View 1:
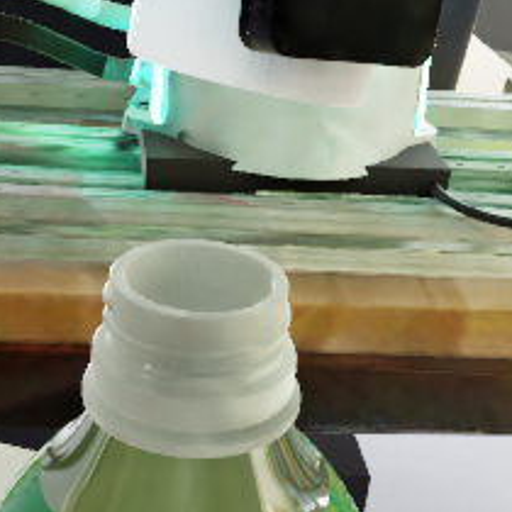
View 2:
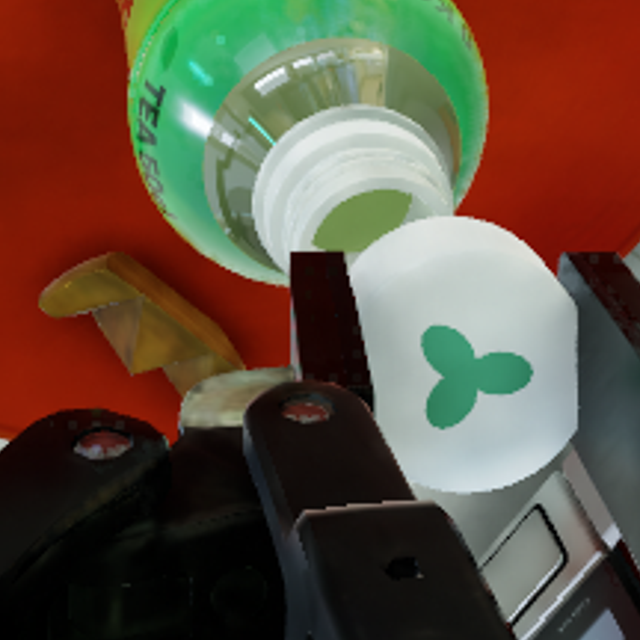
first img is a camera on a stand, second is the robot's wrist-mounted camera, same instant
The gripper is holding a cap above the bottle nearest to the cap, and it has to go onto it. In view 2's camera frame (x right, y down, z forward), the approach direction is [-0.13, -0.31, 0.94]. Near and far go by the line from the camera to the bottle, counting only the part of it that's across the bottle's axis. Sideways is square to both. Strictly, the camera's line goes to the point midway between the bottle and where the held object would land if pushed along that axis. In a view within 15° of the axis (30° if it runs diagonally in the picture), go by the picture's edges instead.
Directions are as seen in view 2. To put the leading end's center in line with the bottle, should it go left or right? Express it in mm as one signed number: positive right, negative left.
-4
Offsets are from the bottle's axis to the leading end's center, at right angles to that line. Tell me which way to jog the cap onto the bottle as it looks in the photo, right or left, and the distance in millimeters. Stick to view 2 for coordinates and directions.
Left, 4 millimeters
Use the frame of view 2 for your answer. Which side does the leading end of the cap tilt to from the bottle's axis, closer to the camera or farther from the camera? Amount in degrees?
13° farther
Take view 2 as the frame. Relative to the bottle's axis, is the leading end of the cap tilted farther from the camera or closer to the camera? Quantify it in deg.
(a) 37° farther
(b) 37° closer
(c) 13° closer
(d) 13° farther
d
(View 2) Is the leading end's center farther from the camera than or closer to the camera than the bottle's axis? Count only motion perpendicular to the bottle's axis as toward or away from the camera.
Closer
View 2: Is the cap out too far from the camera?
No
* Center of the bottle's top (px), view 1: (199, 275)
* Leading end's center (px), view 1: (246, 79)
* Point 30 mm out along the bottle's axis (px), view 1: (214, 57)
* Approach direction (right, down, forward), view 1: [-0.09, 0.83, 0.55]
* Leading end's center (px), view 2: (445, 328)
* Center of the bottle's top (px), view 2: (378, 253)
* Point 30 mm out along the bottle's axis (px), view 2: (431, 362)
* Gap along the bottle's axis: 28 mm
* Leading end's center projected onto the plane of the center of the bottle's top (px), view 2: (394, 232)
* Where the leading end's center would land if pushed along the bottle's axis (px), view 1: (229, 279)
